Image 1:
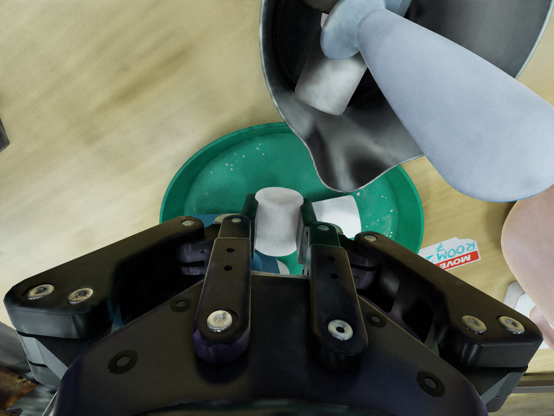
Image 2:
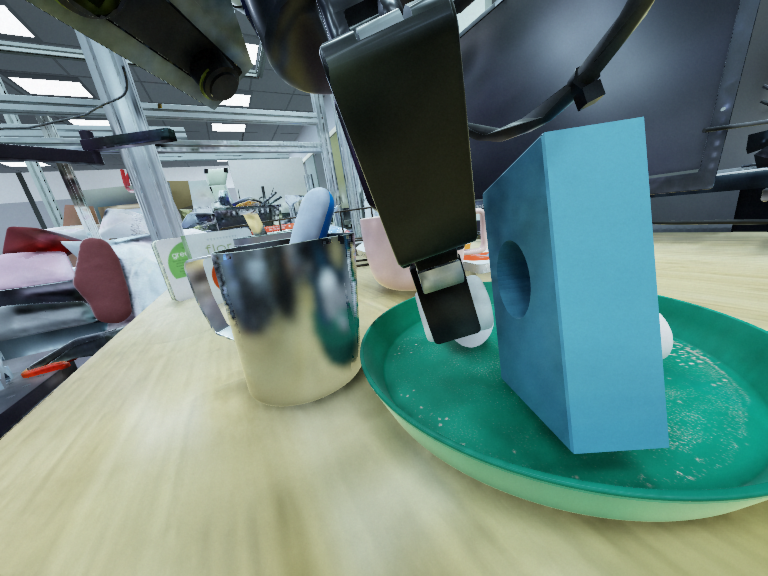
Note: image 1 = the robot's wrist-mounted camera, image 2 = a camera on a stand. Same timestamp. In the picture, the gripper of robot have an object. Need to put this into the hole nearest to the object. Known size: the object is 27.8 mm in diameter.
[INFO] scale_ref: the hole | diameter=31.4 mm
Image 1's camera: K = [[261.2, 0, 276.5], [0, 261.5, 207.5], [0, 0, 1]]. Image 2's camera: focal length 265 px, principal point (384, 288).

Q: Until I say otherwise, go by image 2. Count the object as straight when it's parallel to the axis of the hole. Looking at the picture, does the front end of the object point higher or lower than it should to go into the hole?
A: higher
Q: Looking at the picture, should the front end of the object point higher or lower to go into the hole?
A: lower
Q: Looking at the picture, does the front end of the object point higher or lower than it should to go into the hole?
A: higher
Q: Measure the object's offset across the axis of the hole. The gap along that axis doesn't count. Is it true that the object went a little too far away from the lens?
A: Yes
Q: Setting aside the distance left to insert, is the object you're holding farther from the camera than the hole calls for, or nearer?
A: Farther
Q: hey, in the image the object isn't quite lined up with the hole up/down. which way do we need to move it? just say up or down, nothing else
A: up
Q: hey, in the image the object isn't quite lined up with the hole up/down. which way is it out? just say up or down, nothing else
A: down
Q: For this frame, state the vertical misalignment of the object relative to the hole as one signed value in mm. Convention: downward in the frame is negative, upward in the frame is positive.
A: -7.8 mm
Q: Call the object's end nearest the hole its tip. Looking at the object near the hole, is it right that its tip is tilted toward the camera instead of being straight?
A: Yes
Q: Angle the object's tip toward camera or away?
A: away
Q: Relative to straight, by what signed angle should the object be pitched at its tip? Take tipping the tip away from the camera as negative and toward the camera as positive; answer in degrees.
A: -3°
